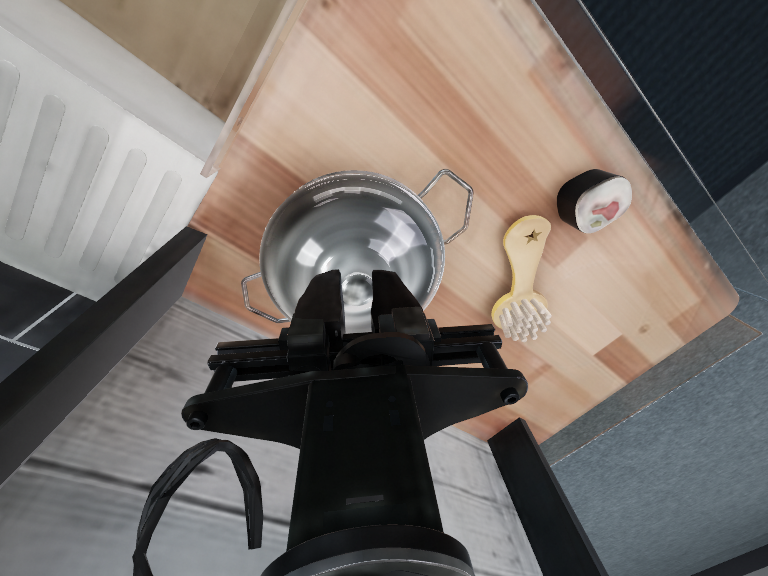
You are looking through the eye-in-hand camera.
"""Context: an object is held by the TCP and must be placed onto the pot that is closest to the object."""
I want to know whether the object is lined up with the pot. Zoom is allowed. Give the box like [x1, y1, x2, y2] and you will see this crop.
[220, 60, 530, 370]
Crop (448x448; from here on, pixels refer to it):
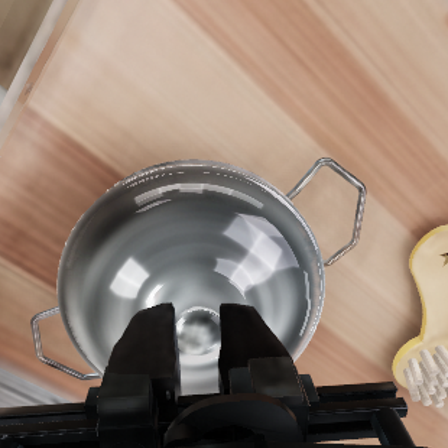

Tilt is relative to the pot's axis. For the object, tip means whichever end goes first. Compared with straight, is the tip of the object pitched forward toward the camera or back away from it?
The tip is pitched back away from the camera.

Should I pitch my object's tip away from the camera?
No.

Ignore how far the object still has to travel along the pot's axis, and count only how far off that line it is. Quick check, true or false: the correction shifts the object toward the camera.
False

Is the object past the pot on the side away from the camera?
No
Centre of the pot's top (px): (196, 289)
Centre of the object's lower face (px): (196, 301)
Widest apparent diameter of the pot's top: 251 px
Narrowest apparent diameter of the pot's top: 226 px
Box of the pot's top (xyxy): [67, 160, 318, 387]
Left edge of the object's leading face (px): (60, 313)
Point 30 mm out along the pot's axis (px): (200, 330)
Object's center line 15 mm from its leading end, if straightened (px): (197, 323)
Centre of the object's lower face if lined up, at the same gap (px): (198, 310)
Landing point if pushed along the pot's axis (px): (194, 280)
